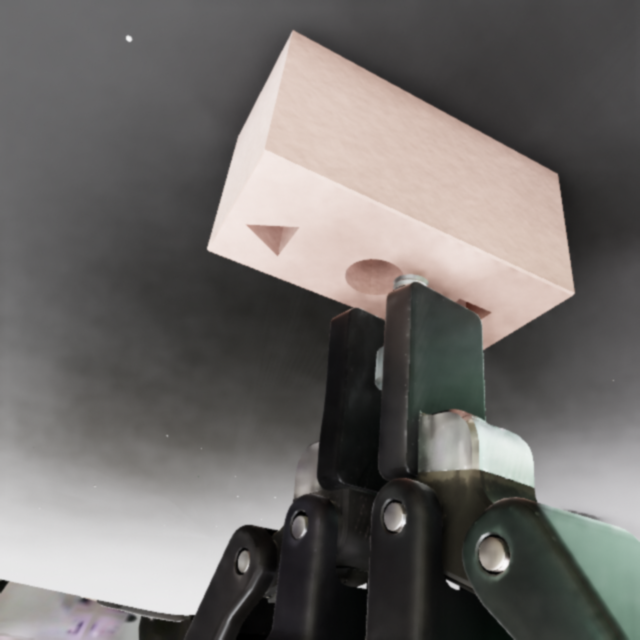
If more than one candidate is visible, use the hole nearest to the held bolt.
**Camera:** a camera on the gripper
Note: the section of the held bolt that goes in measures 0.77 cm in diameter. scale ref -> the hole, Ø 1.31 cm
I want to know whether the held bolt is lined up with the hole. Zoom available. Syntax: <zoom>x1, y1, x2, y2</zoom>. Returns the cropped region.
<zoom>310, 180, 510, 380</zoom>
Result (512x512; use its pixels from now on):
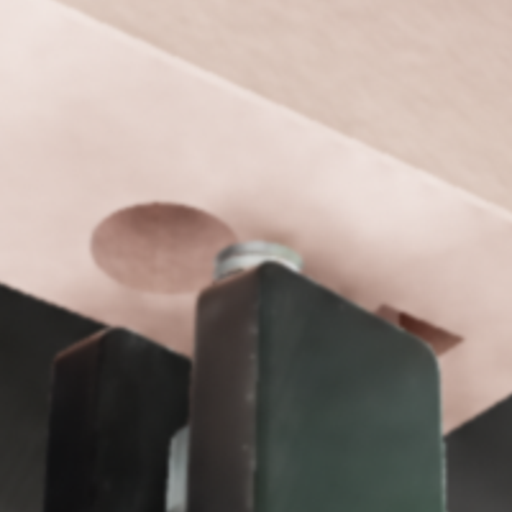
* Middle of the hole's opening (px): (164, 250)
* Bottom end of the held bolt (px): (258, 264)
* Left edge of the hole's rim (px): (89, 246)
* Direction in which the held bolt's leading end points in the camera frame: [0.11, -0.90, 0.43]
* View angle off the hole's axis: 53°
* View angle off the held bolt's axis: 60°
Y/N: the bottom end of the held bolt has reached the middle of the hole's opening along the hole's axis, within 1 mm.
Yes
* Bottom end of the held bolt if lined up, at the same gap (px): (164, 256)
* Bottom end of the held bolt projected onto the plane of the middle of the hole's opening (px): (258, 257)
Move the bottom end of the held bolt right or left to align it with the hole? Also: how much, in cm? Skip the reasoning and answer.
Left, 0.8 cm
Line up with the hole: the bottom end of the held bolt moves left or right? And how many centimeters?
Left, 0.8 cm
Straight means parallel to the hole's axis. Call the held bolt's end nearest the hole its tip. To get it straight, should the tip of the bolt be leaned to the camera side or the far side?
Lean it 7° to the far side.
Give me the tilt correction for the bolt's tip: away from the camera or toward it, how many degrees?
Away from the camera, 7°
